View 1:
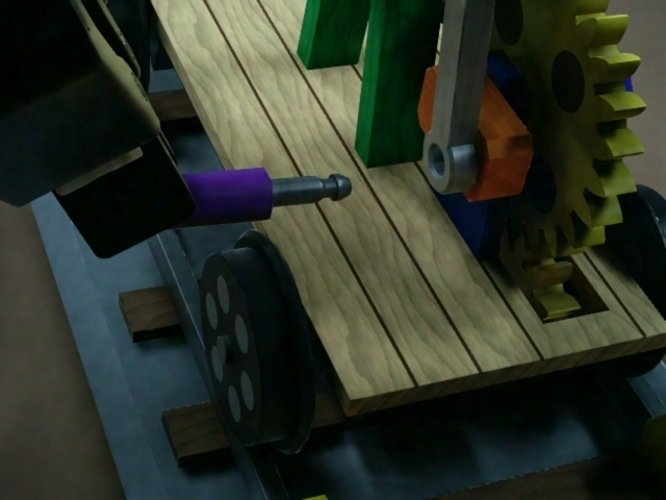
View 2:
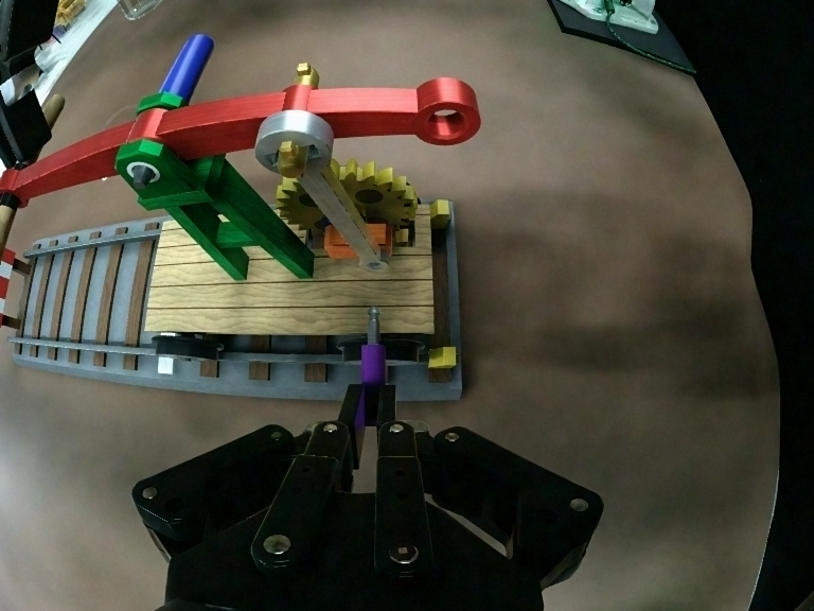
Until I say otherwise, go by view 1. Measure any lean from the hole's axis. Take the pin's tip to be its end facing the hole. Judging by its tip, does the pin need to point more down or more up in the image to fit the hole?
up

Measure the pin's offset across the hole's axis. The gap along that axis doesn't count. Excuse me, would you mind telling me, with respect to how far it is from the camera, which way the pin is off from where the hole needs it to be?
Too far from the camera

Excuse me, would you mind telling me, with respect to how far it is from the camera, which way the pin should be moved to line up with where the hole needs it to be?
Nearer the camera

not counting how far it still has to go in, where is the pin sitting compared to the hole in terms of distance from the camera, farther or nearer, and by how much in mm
farther, 2.2 mm

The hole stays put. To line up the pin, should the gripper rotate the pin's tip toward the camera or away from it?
Rotate the tip 4° toward the camera.

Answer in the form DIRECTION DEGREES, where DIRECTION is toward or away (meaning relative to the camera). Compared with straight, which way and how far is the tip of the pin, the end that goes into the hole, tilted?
away 4

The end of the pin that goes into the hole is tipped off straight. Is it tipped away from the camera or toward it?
away

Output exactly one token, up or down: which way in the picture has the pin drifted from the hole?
down
